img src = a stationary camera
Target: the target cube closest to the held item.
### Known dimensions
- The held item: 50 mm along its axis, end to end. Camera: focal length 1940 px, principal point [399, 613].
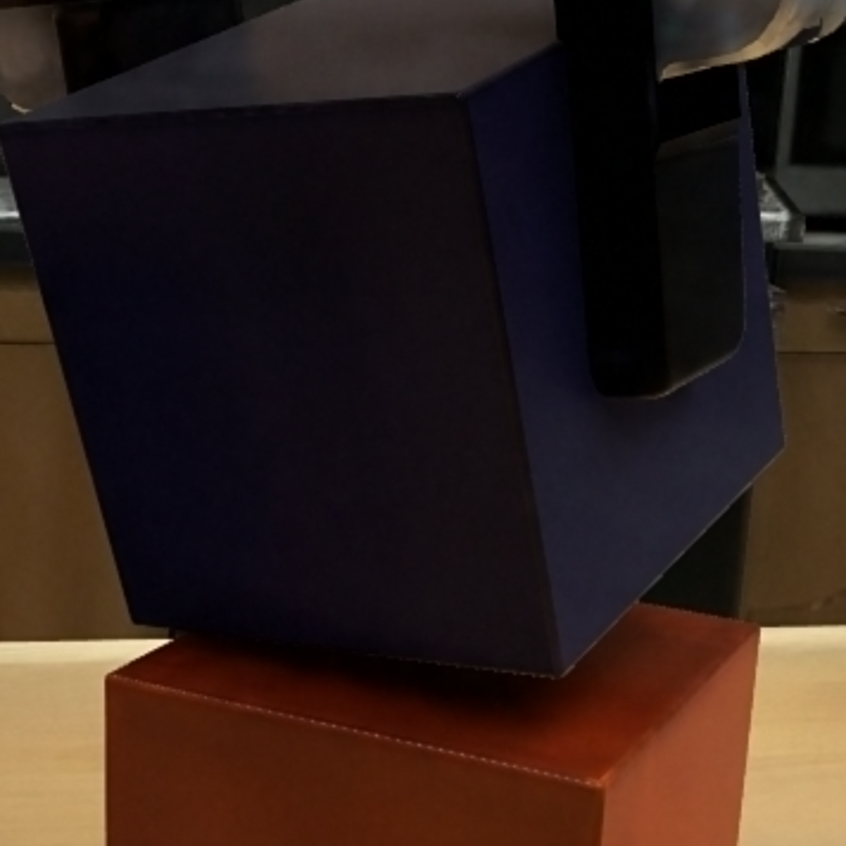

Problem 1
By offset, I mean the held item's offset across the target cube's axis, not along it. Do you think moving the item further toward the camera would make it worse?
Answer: No
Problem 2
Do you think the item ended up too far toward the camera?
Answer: No
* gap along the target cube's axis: 9.4 mm
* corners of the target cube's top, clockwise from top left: [96, 672], [343, 545], [767, 622], [605, 785]
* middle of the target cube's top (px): [452, 645]
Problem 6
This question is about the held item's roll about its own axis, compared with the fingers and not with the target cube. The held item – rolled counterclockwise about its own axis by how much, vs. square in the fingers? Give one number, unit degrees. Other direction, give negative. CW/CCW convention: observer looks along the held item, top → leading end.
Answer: -1.5
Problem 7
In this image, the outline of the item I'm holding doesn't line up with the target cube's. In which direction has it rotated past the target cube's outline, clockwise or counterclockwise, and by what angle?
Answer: Clockwise, 7.6°.
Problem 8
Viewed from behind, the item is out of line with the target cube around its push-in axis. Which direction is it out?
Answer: Clockwise
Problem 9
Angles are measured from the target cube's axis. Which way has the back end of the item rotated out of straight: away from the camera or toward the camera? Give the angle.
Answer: Toward the camera, 8.1°
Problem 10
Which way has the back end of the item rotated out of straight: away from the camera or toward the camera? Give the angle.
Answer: Toward the camera, 8.1°
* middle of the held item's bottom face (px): [466, 536]
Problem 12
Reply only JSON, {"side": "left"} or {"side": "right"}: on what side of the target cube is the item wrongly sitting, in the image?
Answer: {"side": "right"}
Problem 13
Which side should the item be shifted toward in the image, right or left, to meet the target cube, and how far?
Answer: Left, 0.7 mm
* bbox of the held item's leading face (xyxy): [129, 430, 788, 682]
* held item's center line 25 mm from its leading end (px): [420, 301]
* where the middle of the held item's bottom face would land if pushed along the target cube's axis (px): [460, 624]
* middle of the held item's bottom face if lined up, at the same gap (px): [457, 555]
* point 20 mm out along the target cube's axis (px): [463, 450]
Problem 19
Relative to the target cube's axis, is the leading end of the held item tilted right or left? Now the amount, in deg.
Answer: 13.1° right
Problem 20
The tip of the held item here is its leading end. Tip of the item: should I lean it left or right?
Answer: Left.
